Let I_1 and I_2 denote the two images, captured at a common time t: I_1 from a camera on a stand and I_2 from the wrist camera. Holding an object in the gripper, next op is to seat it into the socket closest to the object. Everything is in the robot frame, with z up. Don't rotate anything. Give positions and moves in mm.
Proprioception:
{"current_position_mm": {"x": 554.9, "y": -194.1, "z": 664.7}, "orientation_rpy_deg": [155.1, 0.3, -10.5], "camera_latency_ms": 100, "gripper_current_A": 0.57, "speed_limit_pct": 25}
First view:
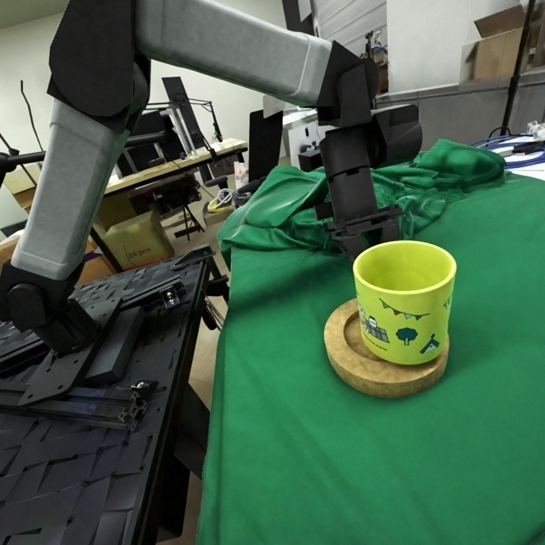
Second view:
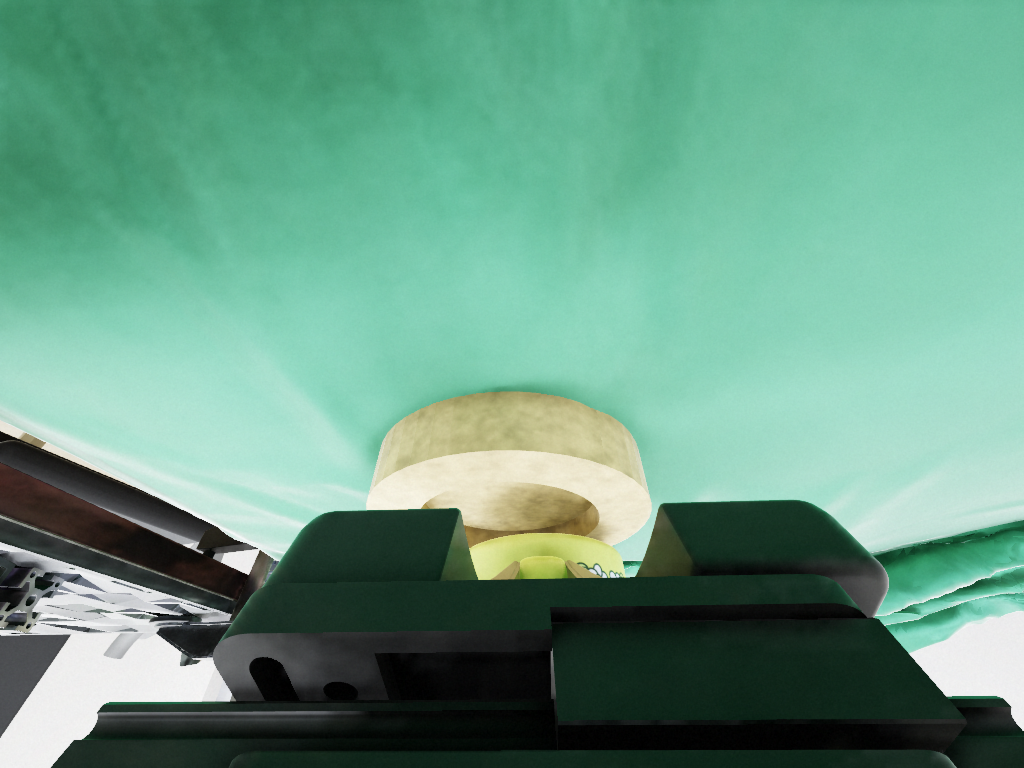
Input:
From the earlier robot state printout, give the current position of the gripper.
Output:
{"x": 554.9, "y": -194.1, "z": 664.7}
